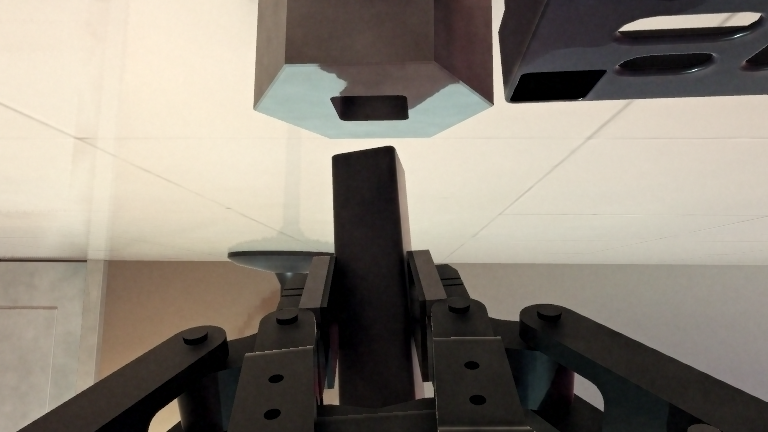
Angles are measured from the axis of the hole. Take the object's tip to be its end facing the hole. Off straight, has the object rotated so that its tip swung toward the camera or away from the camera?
Away from the camera
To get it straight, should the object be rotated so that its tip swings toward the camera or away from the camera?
Toward the camera
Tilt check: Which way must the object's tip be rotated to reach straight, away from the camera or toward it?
The tip must be rotated 15° toward the camera.
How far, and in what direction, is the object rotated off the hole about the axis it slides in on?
8 degrees counterclockwise
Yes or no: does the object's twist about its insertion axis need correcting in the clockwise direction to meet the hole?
Yes
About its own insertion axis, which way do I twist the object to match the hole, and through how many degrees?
Clockwise, through 8 degrees.
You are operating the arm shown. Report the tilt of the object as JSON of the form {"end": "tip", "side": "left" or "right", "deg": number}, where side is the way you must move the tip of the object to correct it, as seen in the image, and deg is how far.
{"end": "tip", "side": "right", "deg": 4}
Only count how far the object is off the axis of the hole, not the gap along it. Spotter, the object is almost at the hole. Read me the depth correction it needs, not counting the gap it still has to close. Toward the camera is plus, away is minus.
-4.6 mm
